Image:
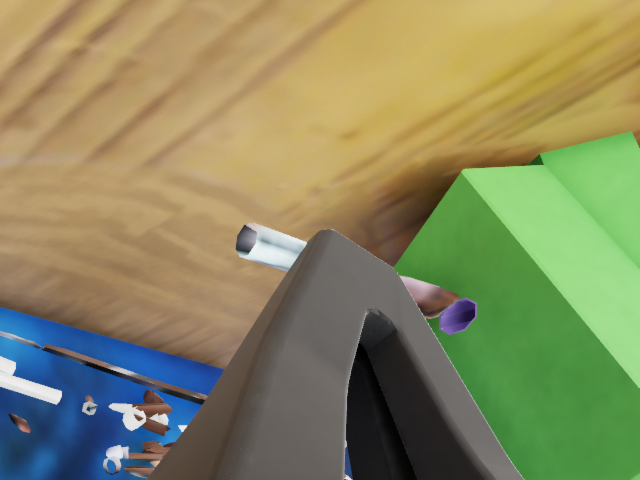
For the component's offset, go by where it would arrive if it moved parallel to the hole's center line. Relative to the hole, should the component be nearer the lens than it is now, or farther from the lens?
Farther

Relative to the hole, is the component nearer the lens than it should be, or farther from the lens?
Nearer

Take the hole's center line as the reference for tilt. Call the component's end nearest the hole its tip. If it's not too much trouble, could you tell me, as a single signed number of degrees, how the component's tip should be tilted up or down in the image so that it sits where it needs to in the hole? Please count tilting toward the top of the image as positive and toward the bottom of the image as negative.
+19.9°

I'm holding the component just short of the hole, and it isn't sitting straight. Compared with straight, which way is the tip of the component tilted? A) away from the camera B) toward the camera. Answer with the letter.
A

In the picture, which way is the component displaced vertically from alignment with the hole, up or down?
Up

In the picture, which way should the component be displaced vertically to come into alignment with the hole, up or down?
Down

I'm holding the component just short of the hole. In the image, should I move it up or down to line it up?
down
